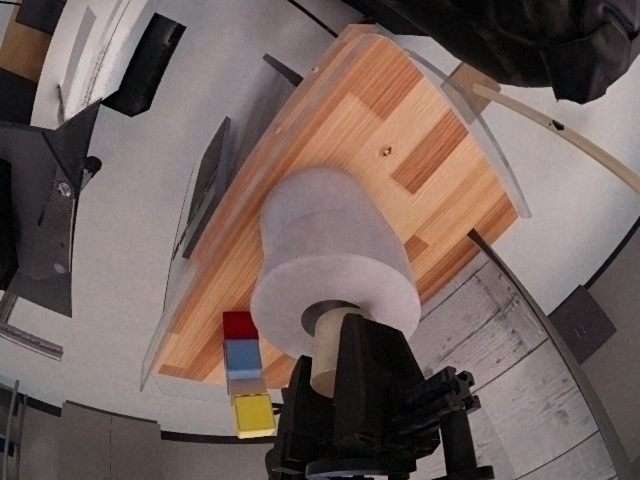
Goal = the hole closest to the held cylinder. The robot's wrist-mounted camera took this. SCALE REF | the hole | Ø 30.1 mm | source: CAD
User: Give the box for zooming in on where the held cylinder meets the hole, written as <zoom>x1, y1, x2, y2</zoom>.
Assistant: <zoom>260, 230, 430, 400</zoom>
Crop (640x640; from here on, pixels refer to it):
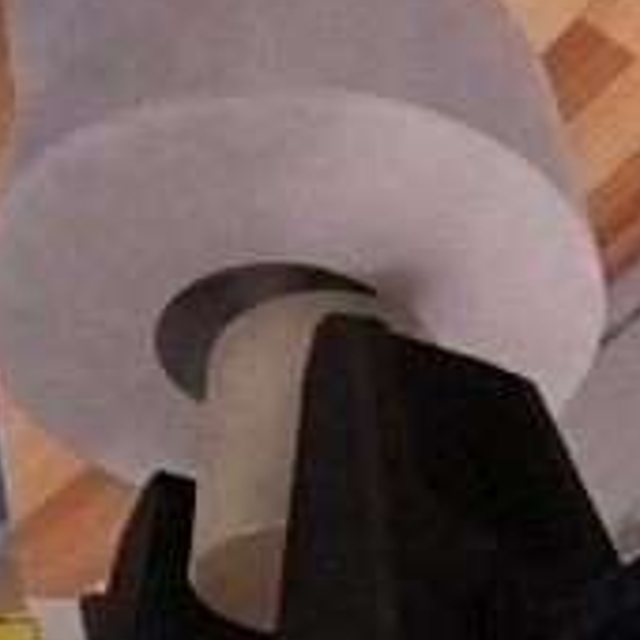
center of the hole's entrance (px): [280, 350]
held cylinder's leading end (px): [326, 366]
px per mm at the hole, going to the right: 8.5
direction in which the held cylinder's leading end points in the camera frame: [0.06, -0.55, 0.83]
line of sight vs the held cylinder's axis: 51°
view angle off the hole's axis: 50°
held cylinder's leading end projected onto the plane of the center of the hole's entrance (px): [326, 361]

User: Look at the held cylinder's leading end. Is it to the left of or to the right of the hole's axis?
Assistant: right

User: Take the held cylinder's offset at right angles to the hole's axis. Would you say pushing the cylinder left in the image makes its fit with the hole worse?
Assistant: No

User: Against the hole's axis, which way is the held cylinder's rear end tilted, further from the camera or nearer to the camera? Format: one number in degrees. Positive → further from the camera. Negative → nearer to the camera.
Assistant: 0
